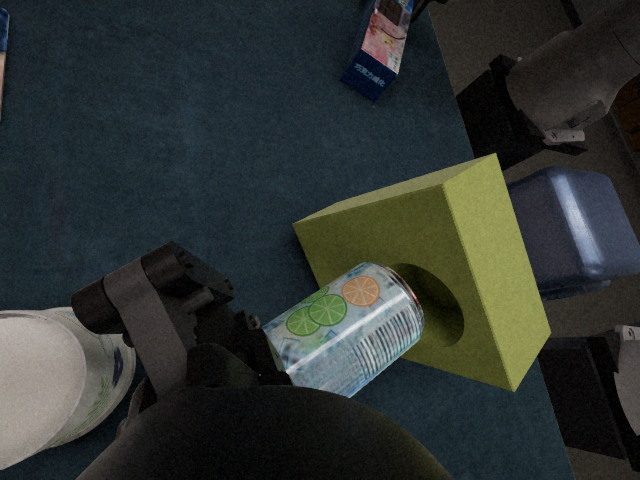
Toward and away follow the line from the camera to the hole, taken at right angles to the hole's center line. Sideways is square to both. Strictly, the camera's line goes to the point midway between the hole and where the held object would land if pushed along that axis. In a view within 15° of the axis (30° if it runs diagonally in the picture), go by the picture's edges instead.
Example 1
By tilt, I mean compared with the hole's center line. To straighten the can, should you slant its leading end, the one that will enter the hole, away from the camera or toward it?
away
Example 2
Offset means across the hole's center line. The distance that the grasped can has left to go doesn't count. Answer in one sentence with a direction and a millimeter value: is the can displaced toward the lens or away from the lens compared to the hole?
It is displaced 3 mm away from the lens.
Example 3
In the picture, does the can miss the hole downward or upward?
It misses upward in the picture.
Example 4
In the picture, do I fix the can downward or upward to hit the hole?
Fix it downward in the picture.
